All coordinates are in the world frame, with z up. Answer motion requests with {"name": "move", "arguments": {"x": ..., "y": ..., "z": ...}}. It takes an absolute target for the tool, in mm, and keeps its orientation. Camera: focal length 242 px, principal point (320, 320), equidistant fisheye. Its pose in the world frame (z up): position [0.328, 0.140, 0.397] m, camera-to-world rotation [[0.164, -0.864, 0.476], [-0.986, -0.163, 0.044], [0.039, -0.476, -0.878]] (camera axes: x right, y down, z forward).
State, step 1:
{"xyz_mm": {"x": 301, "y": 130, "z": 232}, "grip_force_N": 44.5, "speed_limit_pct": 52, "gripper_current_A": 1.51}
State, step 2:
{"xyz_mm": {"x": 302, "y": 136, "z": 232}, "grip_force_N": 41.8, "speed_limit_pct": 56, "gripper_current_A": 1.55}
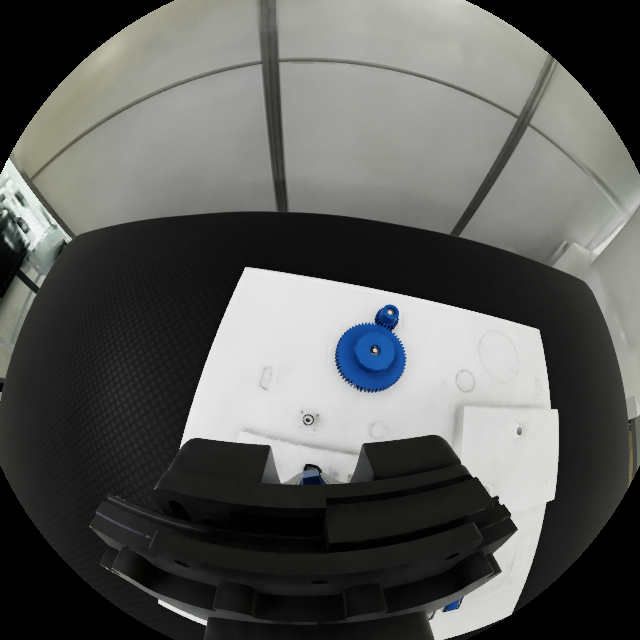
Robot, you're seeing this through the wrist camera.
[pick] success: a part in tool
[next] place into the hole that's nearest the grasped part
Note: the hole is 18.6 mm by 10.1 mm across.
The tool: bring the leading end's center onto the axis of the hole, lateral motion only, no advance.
{"name": "move", "arguments": {"x": 302, "y": 136, "z": 232}}
